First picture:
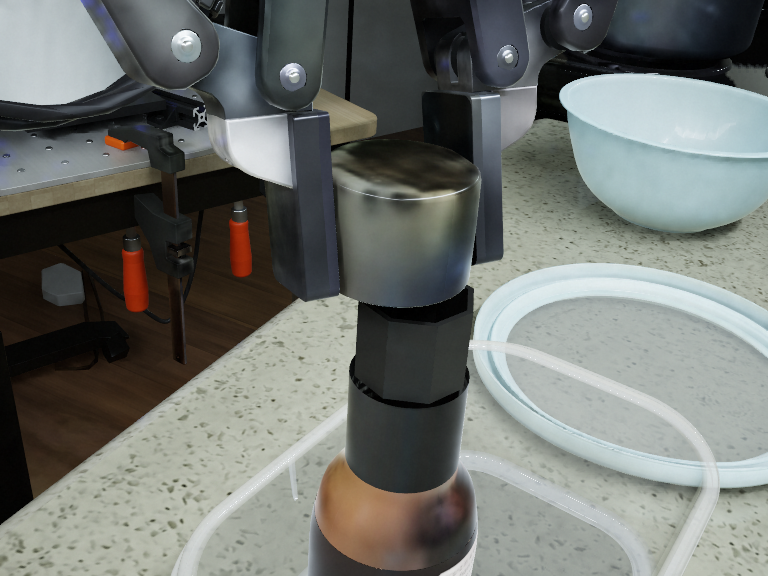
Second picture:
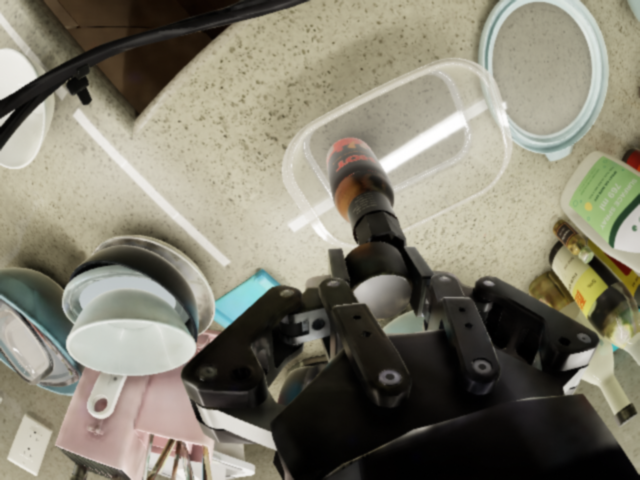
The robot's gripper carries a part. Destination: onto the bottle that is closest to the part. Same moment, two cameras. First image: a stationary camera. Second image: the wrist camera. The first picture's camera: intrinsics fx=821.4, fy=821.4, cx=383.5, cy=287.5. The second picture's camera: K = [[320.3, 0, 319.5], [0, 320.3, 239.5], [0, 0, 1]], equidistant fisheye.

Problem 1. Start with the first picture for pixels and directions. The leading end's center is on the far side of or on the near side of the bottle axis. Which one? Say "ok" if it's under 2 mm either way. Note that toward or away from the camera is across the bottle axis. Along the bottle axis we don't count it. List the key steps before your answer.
The first picture: leading end at [392, 270], bottle at [417, 294]
The second picture: leading end at [372, 266], bottle at [384, 252]
Let g be the gap along the axis, d the offset away from the first picture's camera, and s the offset to the right in the first picture
s ≈ -6.1 mm
In the first picture it looks 4.8 mm out along the axis: 0.86 g + 0.5 d + 0.01 s = 4.8
In the second picture it looks 5.3 mm out along the axis: 0.62 g - 0.49 d + 0.61 s = 5.3
Solving: g = 9.4 mm, d = -6.5 mm
Answer: Near side

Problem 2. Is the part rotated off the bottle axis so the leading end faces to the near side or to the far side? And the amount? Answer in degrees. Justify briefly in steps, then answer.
If it were straight, the part would be seen about 61° from end-on
It's seen about 61° from end-on
Its tail end leans 61 - 61 = 0°
Answer: 0 degrees
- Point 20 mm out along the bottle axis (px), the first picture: [424, 216]
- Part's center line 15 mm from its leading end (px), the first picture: [397, 208]
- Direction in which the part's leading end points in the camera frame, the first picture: [-0.06, 0.86, 0.51]
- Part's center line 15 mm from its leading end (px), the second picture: [377, 285]
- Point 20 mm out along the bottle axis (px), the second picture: [392, 275]
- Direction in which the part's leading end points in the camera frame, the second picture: [-0.04, -0.56, 0.83]
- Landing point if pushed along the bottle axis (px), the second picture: [369, 256]
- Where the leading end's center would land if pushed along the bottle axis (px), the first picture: [390, 306]
